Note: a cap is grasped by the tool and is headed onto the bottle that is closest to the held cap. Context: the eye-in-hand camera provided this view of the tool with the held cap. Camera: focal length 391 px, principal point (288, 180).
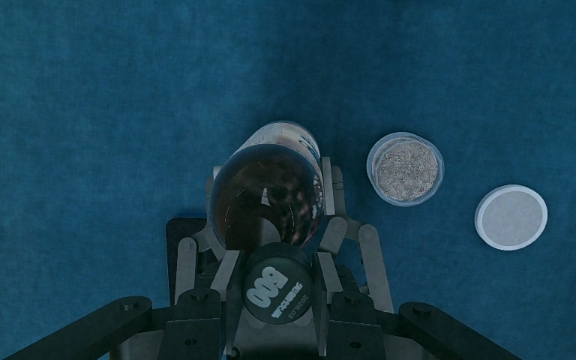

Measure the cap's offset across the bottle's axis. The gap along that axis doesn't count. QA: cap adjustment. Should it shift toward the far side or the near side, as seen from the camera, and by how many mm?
Near side, 7.1 mm

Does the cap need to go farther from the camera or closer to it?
Closer to the camera, by 7.1 mm.

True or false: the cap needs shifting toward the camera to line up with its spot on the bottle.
True

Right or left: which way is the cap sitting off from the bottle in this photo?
right

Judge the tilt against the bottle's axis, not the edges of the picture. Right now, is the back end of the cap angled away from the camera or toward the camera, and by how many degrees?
Toward the camera, 4 degrees

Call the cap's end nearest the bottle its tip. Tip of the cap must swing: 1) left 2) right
2
